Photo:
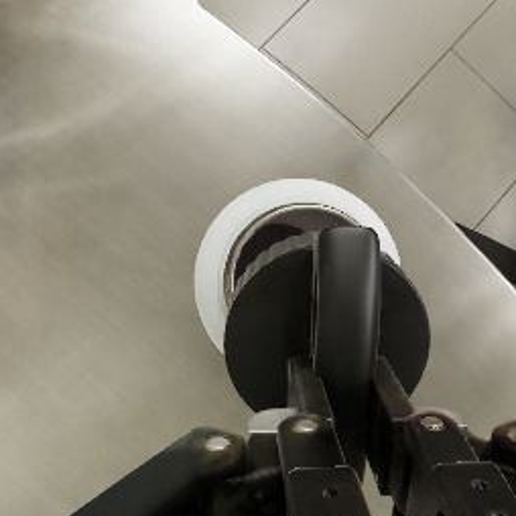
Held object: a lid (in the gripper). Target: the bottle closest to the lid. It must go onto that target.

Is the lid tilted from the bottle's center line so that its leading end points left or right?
Right
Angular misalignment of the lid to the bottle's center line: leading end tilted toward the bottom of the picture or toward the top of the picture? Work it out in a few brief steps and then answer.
Leading end at [323, 326]
50 mm back along its center line: [338, 388]
If it were straight, that would be at [346, 341]
The difference has a component of 48.0 px toward the bottom of the picture
At about 3.6 px/mm, that's 48.0 / 3.6 = 13.3 mm
Its back end leans asin(13.3 / 50) = 15° that way, so its leading end points toward the top of the picture
Answer: Up
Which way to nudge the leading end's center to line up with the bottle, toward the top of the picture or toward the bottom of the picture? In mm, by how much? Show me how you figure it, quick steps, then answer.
Leading end at [323, 326], bottle at [308, 284]
Gap along the axis ≈ 11.2 mm
Pushed straight on, it lands at [319, 323]
Its miss has a component of 39.3 px toward the bottom of the picture
Scale that way ≈ 2.71 px/mm
Offset = 39.3 / 2.71 = 14.5 mm
Answer: Up, 14.5 mm
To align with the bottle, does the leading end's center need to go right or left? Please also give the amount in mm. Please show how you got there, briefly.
Leading end at [323, 326], bottle at [308, 284]
Gap along the axis ≈ 11.2 mm
Pushed straight on, it lands at [319, 323]
Its miss has a component of 11.8 px right
Scale that way ≈ 2.69 px/mm
Offset = 11.8 / 2.69 = 4.4 mm
Answer: Left, 4.4 mm
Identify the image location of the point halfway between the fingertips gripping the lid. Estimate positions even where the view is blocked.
[334, 388]
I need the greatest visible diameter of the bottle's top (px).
160 px
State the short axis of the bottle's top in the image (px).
157 px
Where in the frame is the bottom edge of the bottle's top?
[306, 364]
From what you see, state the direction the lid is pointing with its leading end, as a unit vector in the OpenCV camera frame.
[0.11, -0.43, 0.90]
